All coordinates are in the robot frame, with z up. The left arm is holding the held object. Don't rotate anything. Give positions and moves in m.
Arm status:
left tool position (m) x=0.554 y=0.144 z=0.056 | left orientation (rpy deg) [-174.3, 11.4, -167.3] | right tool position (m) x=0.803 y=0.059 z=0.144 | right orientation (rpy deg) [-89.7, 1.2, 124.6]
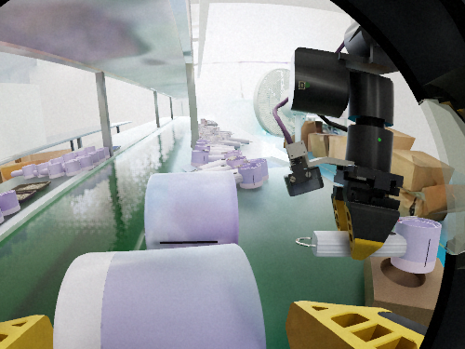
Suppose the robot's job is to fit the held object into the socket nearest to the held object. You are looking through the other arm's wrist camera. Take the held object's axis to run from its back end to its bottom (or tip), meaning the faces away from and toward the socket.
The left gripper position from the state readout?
x=0.554 y=0.144 z=0.056
